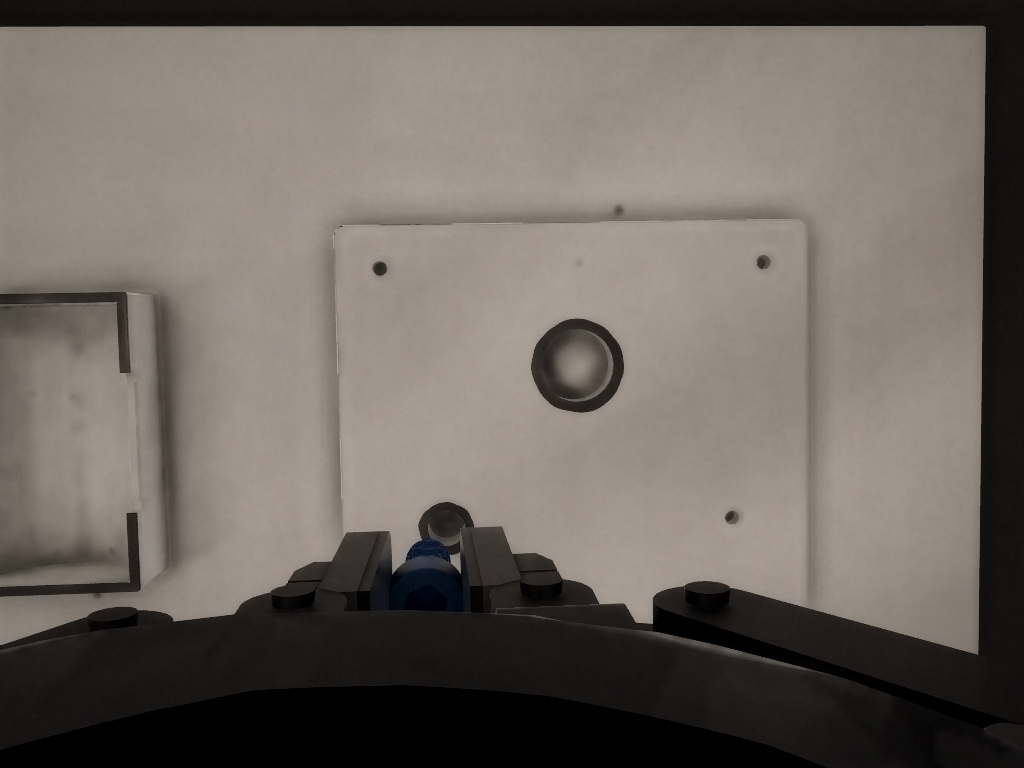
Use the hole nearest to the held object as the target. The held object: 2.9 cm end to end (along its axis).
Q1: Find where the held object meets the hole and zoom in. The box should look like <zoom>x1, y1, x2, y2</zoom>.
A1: <zoom>290, 450, 520, 680</zoom>
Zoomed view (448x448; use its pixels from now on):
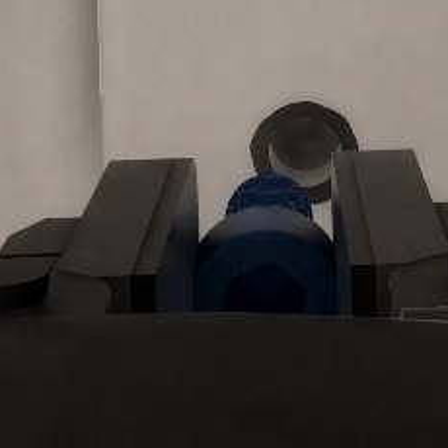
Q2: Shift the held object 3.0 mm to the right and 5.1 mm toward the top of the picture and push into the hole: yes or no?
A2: No. That move goes the wrong way. Move the held object 3.0 mm to the right and 5.1 mm toward the bottom of the picture. Then slide it straight in.
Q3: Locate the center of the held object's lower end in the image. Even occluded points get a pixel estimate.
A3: [269, 215]
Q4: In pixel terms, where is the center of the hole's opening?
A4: [305, 153]
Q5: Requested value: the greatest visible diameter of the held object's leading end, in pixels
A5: 88
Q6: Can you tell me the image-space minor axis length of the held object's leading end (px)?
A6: 84
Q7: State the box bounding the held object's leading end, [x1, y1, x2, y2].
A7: [225, 172, 313, 258]
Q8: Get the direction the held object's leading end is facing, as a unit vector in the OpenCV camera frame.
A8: [-0.08, -0.07, 0.99]
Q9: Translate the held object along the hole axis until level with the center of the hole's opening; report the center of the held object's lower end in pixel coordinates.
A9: [279, 111]
